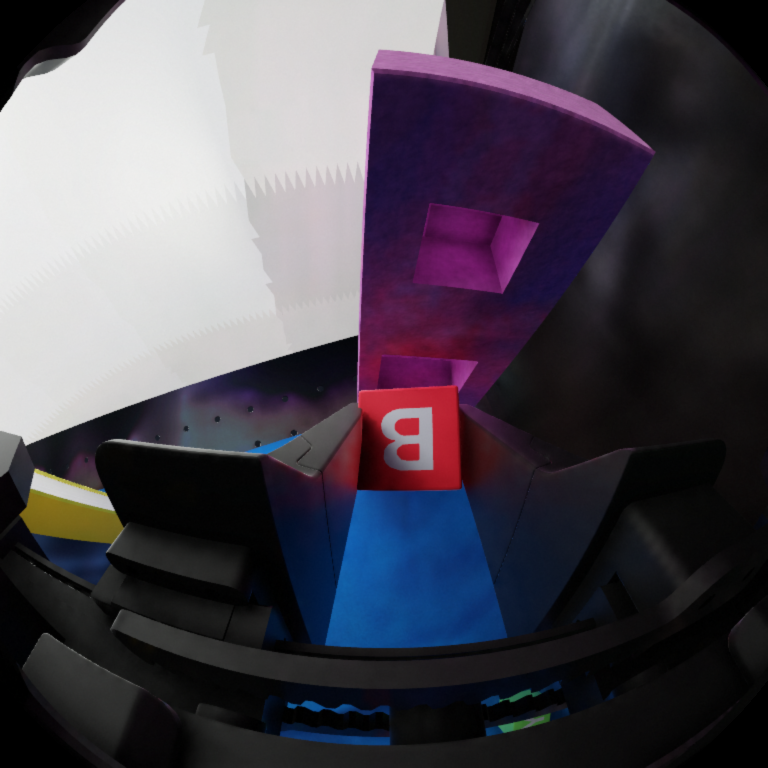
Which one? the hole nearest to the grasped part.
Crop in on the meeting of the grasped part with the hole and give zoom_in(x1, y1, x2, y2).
zoom_in(330, 320, 540, 530)
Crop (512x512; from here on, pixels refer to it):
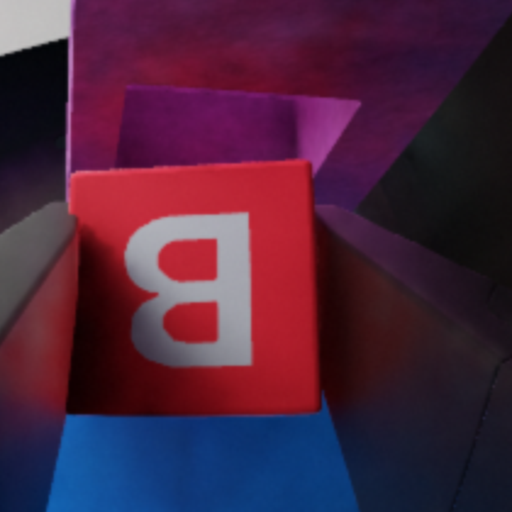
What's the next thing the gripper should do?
Tilt the grasped part's back end 7 deg towards the camera, pivoting on its leading end. Turn it 16 deg clockwise, as seen from its back end. Shift the grasped part 3.4 mm right and 3.3 mm away from the camera. Then slide it straight in.
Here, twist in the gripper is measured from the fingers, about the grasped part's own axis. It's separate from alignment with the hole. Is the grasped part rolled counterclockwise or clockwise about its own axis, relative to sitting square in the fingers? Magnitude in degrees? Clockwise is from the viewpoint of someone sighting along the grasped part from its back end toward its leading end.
13 deg counterclockwise
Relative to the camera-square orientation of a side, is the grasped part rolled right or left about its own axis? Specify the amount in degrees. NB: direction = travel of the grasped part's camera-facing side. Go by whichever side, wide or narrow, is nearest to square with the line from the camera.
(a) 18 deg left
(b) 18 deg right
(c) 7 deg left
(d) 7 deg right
c
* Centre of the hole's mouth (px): (226, 146)
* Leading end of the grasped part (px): (203, 196)
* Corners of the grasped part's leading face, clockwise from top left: (68, 170), (312, 156), (311, 217), (120, 226)
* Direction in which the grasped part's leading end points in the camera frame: [0.01, -0.95, 0.32]
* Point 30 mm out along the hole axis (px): (229, 349)
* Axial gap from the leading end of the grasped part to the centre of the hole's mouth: 9.4 mm
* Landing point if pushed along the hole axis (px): (202, 136)
